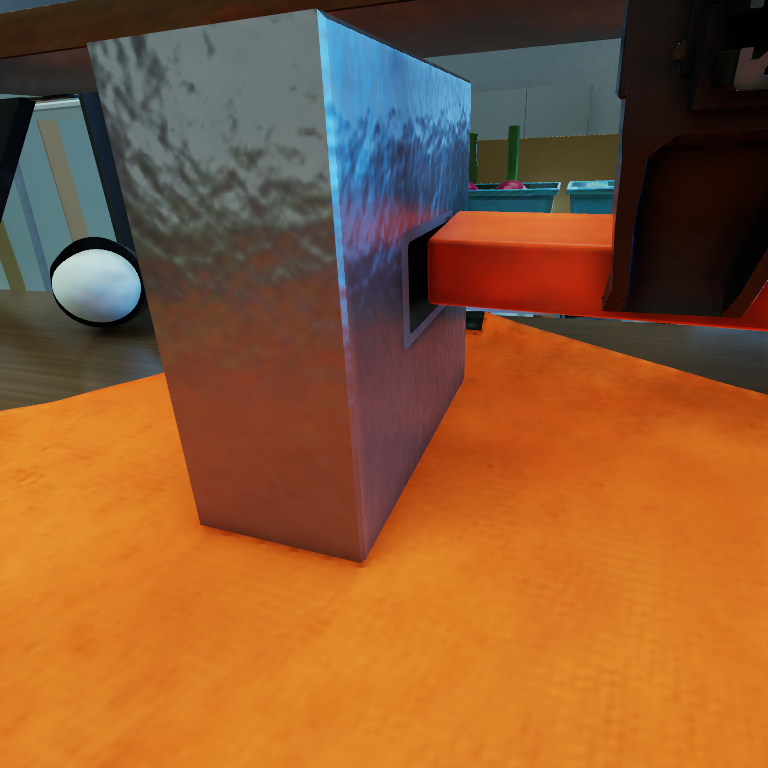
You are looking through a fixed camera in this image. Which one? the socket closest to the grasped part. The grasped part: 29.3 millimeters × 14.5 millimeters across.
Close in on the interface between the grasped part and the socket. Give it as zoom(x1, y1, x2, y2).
zoom(410, 120, 690, 400)
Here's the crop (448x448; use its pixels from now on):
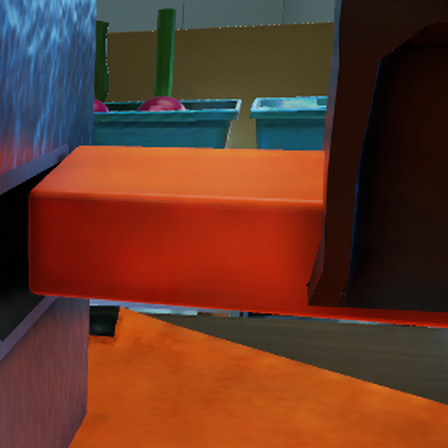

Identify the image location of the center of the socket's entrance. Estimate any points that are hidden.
x=34, y=244

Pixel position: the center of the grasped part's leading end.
x=52, y=214

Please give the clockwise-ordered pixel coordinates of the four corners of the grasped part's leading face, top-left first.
x=25, y=190, x=75, y=143, x=73, y=233, x=26, y=296

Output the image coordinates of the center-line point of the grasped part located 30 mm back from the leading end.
x=266, y=225

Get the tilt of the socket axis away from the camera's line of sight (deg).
75 degrees

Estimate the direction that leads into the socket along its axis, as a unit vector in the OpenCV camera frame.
[-0.94, -0.11, 0.33]

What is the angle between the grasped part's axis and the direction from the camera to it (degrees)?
77 degrees

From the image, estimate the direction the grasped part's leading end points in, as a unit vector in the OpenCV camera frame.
[-0.94, -0.13, 0.32]

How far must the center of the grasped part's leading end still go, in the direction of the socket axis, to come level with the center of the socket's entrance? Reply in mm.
0.7 mm

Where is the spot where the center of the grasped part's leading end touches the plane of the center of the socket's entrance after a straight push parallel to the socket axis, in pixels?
x=47, y=214

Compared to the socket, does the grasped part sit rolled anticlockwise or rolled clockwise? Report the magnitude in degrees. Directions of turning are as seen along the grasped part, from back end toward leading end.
Anticlockwise, 5 degrees

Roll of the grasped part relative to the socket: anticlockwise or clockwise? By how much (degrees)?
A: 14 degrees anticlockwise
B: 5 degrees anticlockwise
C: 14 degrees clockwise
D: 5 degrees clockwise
B

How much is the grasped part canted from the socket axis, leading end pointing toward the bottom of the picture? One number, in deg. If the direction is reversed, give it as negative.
-1

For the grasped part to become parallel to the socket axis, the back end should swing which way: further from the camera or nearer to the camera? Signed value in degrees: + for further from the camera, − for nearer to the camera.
-1

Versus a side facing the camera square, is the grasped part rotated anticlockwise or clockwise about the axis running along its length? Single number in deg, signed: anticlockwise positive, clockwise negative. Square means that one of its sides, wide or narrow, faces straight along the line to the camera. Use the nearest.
16

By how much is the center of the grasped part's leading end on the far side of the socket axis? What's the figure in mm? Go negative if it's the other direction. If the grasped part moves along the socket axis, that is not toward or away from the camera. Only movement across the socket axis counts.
6.9

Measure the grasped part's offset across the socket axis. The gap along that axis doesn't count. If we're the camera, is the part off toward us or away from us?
away from us

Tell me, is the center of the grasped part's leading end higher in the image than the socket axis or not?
Yes

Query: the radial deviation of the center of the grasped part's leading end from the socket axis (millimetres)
8.1 mm
